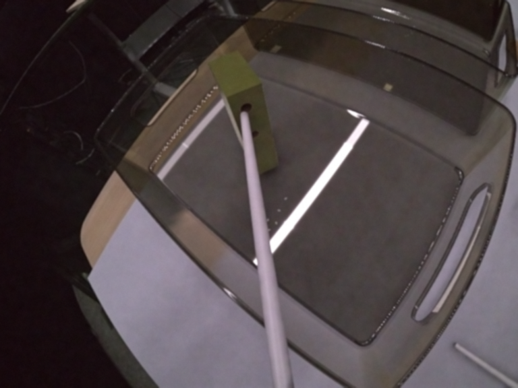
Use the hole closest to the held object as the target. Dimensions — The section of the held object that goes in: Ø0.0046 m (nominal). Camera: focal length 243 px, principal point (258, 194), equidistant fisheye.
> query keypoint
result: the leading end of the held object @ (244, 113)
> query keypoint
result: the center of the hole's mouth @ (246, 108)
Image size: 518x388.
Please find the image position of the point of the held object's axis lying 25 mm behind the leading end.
(248, 146)

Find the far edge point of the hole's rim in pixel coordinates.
(248, 111)

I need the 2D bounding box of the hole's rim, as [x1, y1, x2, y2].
[240, 103, 251, 112]

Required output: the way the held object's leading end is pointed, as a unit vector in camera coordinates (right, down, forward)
[-0.13, -0.83, 0.55]

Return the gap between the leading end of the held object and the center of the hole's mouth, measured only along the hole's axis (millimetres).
1.5

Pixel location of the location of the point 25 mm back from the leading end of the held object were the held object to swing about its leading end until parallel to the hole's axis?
(262, 146)

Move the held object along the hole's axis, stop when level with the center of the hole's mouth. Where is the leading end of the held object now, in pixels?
(243, 112)

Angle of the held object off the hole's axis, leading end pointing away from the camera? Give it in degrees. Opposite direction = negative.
+10

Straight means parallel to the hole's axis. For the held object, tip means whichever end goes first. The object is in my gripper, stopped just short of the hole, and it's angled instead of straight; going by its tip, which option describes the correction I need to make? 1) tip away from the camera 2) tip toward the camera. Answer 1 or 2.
2

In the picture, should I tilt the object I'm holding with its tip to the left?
Yes

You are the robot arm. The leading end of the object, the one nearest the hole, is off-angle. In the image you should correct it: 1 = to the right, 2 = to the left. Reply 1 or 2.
2

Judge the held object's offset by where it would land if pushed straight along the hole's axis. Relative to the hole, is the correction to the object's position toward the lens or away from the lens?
Toward the lens
